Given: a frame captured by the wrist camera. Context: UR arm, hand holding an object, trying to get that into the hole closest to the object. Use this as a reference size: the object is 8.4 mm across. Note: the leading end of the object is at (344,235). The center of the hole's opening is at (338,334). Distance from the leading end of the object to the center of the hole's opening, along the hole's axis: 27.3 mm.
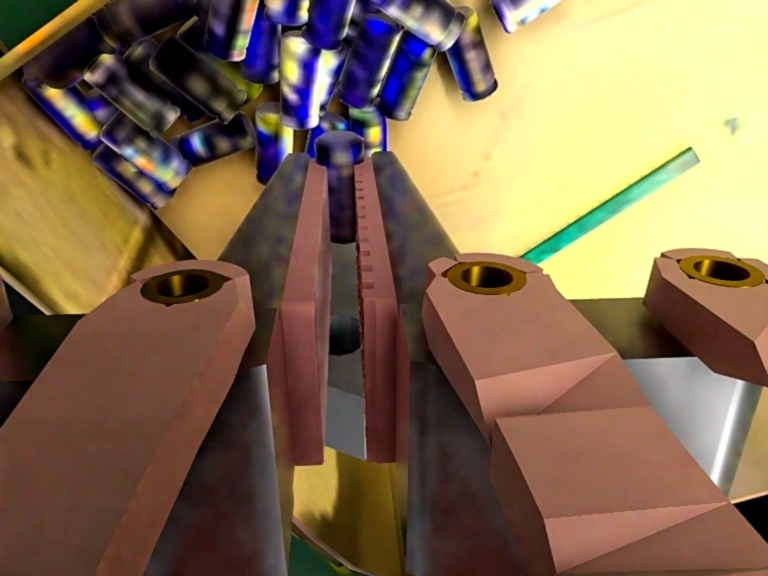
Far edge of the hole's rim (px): (337,314)
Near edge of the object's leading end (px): (344,246)
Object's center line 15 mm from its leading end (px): (339,156)
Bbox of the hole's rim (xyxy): [310, 314, 367, 355]
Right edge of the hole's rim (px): (367,332)
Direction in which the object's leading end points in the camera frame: [0.01, 0.85, 0.53]
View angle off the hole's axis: 43.7 degrees
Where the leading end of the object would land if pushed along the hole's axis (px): (348,339)
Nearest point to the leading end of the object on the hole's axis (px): (333,230)
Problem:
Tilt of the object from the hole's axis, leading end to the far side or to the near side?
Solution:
Near side
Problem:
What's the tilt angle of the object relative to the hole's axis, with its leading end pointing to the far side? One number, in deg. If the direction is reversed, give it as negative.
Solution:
-9.9
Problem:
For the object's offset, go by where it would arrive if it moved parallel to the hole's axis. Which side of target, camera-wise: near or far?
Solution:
Near.
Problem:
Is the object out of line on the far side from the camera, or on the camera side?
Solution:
On the camera side, 2 mm.
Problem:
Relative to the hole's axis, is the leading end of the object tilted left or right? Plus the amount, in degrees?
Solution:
Right, 0.5 degrees
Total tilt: 9.9 degrees
